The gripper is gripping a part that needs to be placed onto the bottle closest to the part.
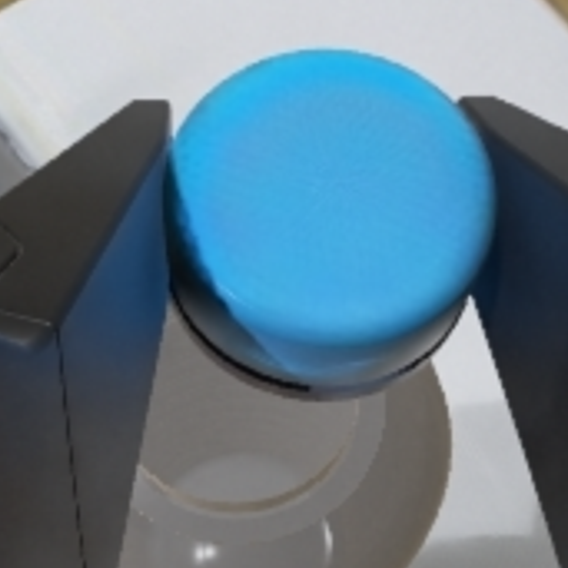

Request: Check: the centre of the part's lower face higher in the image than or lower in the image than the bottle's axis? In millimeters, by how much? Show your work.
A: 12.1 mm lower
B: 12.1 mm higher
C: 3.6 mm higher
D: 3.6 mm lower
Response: Bottom at [317, 255], bottle at [234, 380]
Gap along the axis ≈ 4.7 mm
Pushed straight on, it lands at [312, 268]
Its miss has a component of 110.0 px toward the top of the picture
Scale that way ≈ 9.11 px/mm
Offset = 110.0 / 9.11 = 12.1 mm
Final answer: B

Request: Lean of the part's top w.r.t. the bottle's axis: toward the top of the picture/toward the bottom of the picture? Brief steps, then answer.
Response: Bottom at [317, 255]
10 mm back along its center line: [328, 211]
If it were straight, that would be at [328, 223]
The difference has a component of 12.1 px toward the top of the picture
At about 9.91 px/mm, that's 12.1 / 9.91 = 1.2 mm
Its top leans asin(1.2 / 10) = 7° that way, so its bottom points toward the bottom of the picture
Final answer: up
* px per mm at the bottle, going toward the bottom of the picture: 9.3
